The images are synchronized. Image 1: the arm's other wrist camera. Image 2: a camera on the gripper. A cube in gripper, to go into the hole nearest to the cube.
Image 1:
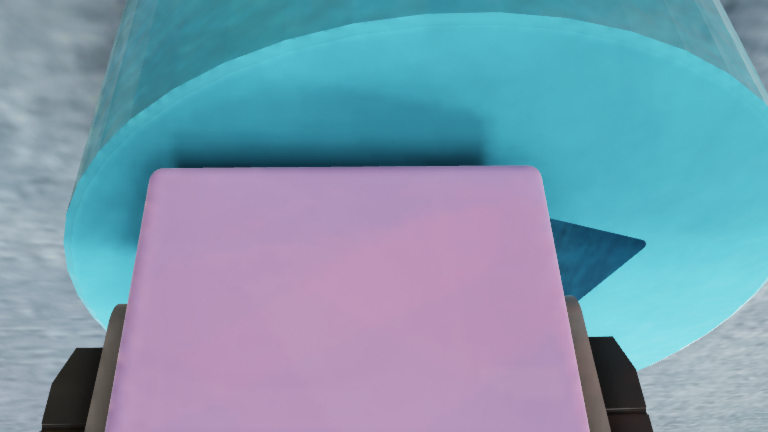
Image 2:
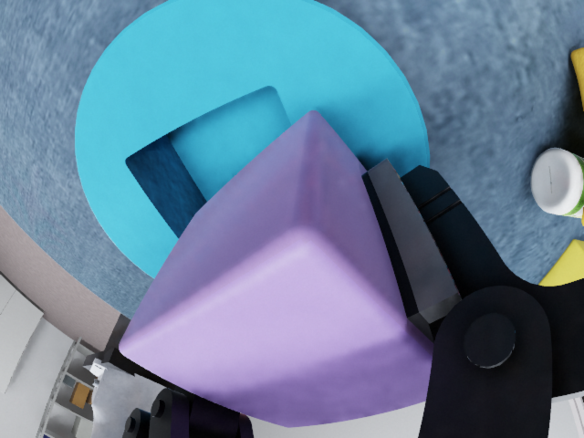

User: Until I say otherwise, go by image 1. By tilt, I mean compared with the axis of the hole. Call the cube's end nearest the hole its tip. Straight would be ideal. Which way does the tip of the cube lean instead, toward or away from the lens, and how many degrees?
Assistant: Toward the lens, 4°
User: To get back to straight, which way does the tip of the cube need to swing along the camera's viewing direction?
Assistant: Away from the camera
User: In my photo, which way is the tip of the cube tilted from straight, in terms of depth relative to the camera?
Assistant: Toward the camera
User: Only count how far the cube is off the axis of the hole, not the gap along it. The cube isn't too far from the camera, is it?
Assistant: No, it isn't.
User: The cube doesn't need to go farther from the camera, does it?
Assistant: Yes, it does.
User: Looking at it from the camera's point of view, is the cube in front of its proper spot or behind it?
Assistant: front
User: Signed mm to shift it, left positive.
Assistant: -13.5 mm
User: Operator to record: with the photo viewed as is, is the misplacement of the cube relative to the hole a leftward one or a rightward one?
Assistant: Leftward
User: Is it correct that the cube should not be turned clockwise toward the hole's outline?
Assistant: No
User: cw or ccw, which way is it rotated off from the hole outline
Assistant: ccw
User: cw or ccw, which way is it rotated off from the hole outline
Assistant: ccw
